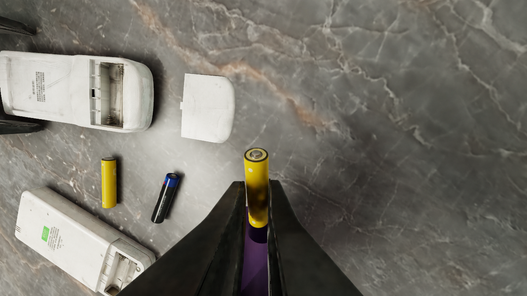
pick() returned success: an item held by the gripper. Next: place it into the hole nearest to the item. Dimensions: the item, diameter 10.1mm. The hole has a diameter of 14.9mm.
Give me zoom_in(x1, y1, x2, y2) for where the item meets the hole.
zoom_in(200, 160, 300, 260)
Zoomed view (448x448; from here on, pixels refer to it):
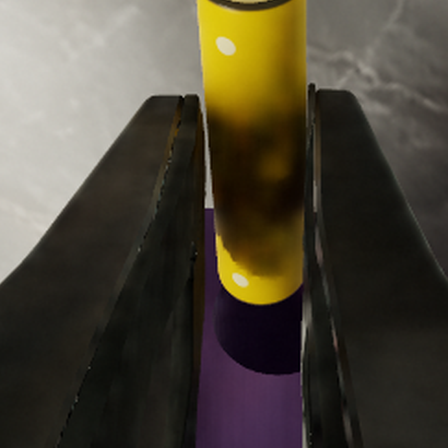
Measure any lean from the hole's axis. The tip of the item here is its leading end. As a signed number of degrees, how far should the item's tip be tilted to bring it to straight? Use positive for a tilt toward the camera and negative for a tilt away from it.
-1.5°
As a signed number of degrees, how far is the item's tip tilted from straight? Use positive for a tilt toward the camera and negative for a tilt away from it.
+1.5°
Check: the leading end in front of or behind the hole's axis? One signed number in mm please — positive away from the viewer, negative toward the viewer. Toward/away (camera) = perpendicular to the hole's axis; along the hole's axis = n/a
3.6
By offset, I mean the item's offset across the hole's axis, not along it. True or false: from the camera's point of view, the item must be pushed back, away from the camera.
False
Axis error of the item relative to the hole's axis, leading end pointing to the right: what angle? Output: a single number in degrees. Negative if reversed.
0.2
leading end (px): (262, 273)
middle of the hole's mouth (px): (278, 313)
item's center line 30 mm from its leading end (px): (255, 78)
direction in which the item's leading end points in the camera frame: [0.01, 0.82, 0.57]
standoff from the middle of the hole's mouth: 2.4 mm
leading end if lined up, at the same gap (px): (278, 300)
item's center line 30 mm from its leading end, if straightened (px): (256, 83)
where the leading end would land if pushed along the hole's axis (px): (263, 286)
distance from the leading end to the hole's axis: 4.0 mm
